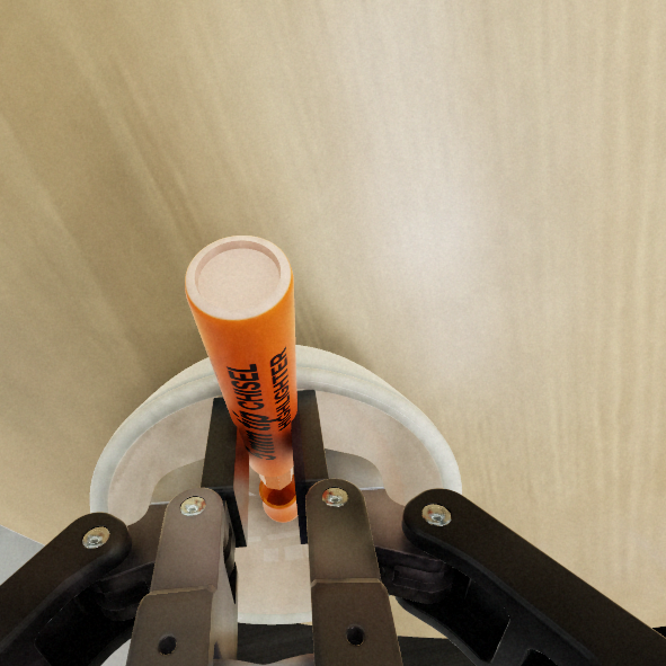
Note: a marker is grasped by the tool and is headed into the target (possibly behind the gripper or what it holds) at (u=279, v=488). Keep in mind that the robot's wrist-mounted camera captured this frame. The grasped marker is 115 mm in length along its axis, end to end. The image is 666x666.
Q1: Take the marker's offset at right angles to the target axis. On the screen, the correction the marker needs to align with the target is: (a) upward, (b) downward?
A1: (b) downward
